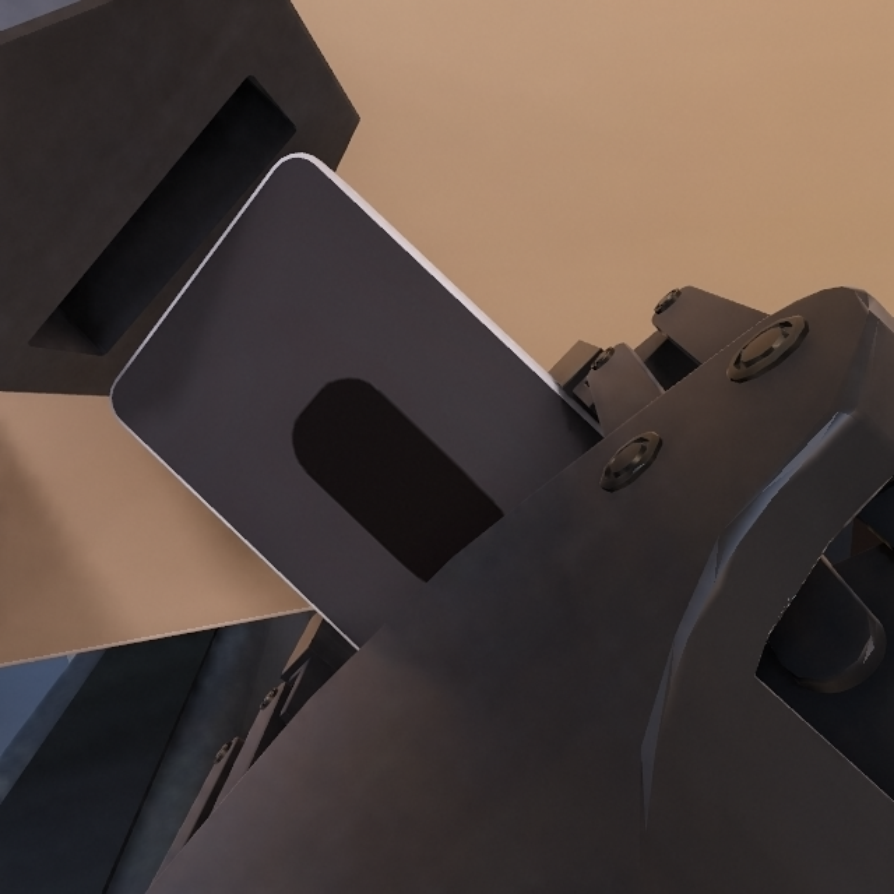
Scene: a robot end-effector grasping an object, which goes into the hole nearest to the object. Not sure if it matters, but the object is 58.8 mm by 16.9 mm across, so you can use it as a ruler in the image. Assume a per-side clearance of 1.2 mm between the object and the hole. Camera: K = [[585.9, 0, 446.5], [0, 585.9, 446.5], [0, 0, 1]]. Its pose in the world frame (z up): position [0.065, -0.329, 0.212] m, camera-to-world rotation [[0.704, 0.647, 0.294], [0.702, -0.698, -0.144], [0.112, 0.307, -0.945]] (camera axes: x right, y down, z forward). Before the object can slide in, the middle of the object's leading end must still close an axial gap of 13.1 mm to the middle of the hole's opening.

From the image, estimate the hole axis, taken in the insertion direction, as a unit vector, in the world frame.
[-0.93, 0.00, -0.36]
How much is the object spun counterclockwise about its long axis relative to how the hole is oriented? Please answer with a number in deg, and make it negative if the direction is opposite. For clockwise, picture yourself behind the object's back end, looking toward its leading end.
5
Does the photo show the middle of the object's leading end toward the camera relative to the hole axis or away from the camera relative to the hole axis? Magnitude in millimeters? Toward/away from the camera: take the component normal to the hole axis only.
0 mm
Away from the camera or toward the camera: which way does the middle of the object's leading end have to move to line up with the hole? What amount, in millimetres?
0 mm
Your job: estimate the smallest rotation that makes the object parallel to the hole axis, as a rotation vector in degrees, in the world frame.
[1, -4, -2]
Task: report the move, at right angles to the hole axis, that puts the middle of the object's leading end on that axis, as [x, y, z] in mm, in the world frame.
[-0.1, 0.3, 0.3]
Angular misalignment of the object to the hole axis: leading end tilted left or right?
Left
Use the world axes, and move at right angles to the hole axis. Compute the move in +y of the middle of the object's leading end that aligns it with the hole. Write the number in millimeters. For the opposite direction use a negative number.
0
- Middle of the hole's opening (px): [168, 232]
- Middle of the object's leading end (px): [214, 283]
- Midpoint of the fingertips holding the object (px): [471, 522]
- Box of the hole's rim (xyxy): [25, 72, 298, 356]
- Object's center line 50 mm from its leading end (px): [410, 469]
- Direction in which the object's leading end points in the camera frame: [-0.73, -0.69, 0.01]
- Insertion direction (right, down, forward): [-0.70, -0.71, 0.07]
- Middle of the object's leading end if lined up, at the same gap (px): [215, 281]
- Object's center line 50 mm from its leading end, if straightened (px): [401, 477]
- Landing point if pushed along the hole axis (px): [167, 234]
